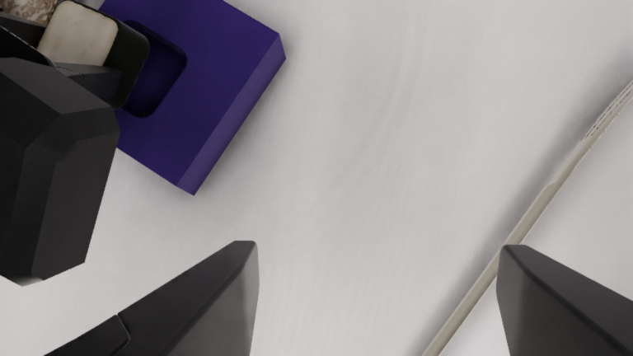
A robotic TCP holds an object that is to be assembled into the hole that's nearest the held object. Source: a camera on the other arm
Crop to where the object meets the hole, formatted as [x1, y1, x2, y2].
[0, 0, 280, 280]
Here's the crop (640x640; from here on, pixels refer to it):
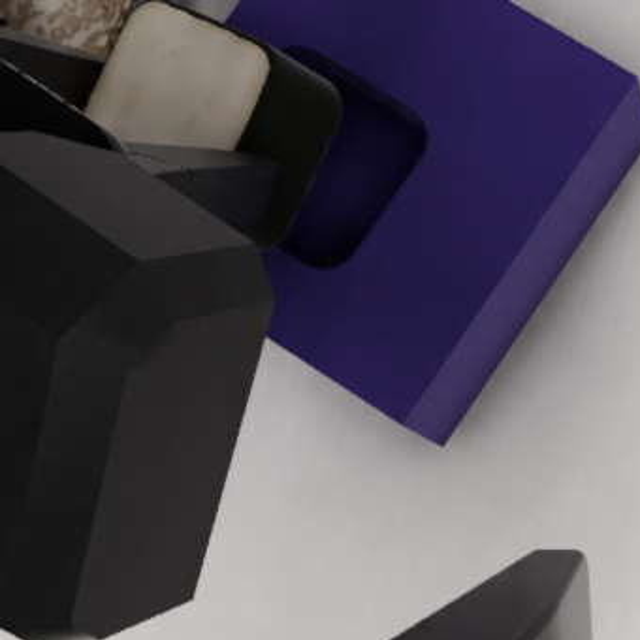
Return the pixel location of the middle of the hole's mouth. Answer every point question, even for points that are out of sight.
[310, 155]
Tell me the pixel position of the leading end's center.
[245, 145]
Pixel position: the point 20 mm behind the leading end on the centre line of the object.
[181, 114]
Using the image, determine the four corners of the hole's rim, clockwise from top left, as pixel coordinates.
[287, 32], [442, 127], [333, 282], [178, 183]
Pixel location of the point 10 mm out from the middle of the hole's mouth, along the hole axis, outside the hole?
[293, 139]
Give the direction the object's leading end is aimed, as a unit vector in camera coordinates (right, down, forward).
[0.31, 0.13, 0.94]
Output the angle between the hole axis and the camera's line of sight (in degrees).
28.2°
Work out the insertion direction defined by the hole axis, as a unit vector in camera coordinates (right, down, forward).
[0.05, 0.17, 0.98]
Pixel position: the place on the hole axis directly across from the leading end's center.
[295, 140]
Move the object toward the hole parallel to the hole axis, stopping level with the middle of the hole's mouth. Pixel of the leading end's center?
[261, 160]
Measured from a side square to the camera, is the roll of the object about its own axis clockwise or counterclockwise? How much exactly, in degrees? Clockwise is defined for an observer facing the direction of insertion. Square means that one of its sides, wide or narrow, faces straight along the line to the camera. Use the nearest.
Counterclockwise, 0.5°
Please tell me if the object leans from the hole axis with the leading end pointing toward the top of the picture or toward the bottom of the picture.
Up
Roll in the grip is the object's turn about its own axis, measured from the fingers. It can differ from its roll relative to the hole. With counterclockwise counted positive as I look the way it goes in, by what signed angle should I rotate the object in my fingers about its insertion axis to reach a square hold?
-6.0°
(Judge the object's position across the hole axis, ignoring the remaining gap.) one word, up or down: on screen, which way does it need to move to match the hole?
up
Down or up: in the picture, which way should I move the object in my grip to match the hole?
up
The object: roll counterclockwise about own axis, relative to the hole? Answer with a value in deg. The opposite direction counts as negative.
5.3
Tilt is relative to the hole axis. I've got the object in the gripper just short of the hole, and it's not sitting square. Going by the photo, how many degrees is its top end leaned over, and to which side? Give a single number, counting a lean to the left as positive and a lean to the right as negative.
14.8°
